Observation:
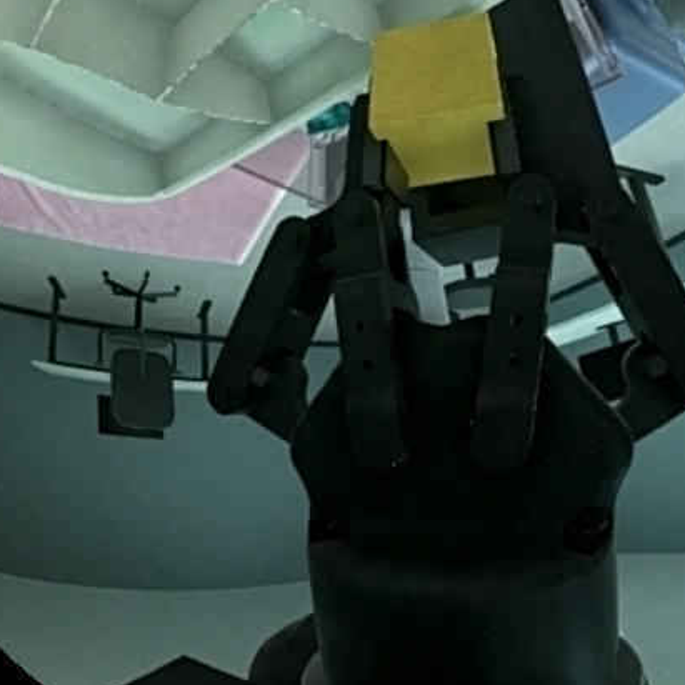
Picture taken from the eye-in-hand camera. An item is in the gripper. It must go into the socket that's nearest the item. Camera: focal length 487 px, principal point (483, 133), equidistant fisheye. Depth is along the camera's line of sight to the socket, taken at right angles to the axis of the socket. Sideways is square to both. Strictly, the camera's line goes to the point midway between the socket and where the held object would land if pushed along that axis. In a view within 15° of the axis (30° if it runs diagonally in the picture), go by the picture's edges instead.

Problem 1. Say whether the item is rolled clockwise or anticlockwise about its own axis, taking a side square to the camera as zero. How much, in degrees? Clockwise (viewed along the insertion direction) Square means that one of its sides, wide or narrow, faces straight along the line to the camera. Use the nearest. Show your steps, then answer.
Across its leading end, its midline runs from (405, 142) to (508, 124)
Square to the camera, that would run from (407, 152) to (505, 115)
So it's rolled about 13° clockwise
=> 13° clockwise
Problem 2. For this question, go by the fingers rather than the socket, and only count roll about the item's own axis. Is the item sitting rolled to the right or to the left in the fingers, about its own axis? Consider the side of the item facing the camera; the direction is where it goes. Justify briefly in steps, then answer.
Across its leading end, its midline runs from (405, 142) to (508, 124)
Square in the fingers, that would run from (405, 139) to (508, 127)
So it's rolled about 4° to the right
=> Right
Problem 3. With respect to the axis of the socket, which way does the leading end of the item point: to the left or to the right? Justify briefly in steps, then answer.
Leading end at (456, 133)
30 mm back along its center line: (435, 76)
If it were straight, that would be at (428, 82)
The difference has a component of 8.9 px to the right
At about 3.52 px/mm, that's 8.9 / 3.52 = 2.5 mm
Its back end leans asin(2.5 / 30) = 5° that way, so its leading end points to the left
=> Left
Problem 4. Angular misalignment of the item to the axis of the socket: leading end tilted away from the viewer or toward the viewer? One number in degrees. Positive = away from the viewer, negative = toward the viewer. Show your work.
If it were straight, the item would be seen about 33° from end-on
It's seen about 35° from end-on
Its back end leans 35 - 33 = 2° away from the viewer, so its leading end points toward the viewer
=> -2
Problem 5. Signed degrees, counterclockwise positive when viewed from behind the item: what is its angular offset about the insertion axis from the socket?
-2
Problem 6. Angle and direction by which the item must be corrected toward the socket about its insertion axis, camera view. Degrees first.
2° counterclockwise
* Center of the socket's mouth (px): (472, 160)
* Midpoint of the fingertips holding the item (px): (443, 98)
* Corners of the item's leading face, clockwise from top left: (405, 101), (501, 84), (515, 170), (406, 188)
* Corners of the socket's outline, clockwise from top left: (420, 130), (511, 107), (530, 194), (429, 216)
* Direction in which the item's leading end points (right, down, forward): [0.15, 0.54, 0.83]
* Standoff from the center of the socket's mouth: 20.0 mm
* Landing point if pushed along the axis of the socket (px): (470, 159)
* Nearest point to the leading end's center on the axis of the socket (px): (457, 134)
